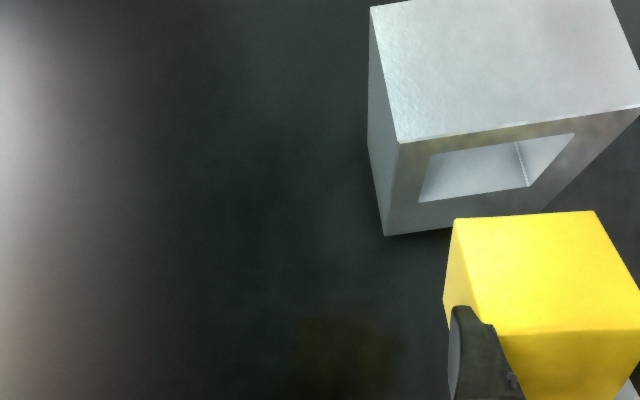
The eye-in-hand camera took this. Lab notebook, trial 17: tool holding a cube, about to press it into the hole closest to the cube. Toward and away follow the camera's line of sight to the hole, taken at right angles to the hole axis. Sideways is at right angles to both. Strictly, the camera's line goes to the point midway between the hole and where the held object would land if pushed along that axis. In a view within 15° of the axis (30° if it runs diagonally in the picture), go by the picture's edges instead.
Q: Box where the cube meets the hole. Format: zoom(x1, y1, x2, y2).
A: zoom(260, 20, 640, 400)
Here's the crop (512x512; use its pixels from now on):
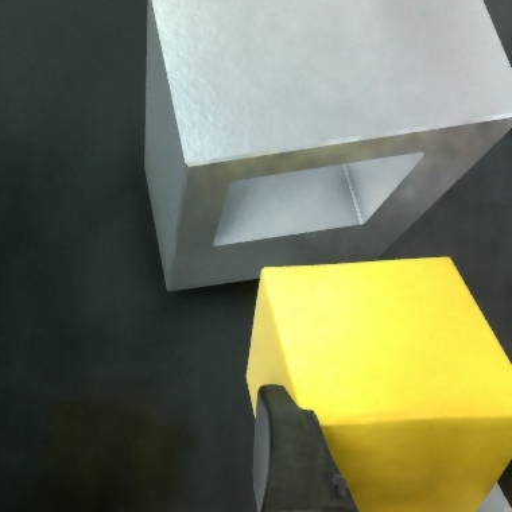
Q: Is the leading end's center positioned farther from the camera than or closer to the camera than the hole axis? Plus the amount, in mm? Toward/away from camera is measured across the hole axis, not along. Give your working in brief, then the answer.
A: Leading end at x=338, y=320, hole at x=306, y=204
Gap along the axis ≈ 25.8 mm
Pushed straight in, it lands at x=307, y=204
Its miss has a component of 0.0 px closer to the camera
Scale that way ≈ 1.58 px/mm
Offset = 0.0 / 1.58 = 0.0 mm
=> 0.0 mm
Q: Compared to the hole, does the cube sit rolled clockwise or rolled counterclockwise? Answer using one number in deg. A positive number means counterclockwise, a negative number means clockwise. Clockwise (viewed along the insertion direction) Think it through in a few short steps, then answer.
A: Across its leading end, its midline runs from x=251, y=324 to x=426, y=316
Matched to the hole, that would run from x=251, y=326 to x=427, y=314
So it's rolled about 2° clockwise
=> -2
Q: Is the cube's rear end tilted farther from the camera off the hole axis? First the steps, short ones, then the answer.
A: If it were straight, the cube would be seen about 80° from end-on
It's seen about 53° from end-on
Its rear end leans 80 - 53 = 27° closer to the camera, so its leading end points farther from the camera
=> no
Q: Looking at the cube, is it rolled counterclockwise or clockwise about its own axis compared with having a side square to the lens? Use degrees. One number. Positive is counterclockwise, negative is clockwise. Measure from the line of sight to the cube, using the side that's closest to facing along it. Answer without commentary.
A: -22
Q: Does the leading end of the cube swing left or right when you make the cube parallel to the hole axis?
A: right
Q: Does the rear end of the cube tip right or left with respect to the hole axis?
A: right
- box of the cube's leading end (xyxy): [244, 254, 452, 375]
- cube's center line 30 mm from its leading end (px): x=388, y=456
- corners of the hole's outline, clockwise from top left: x=231, y=181, x=427, y=151, x=365, y=223, x=211, y=246
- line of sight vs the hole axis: 70 degrees
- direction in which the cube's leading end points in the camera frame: [0.00, -0.68, 0.73]
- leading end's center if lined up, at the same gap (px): x=337, y=320
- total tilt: 27 degrees
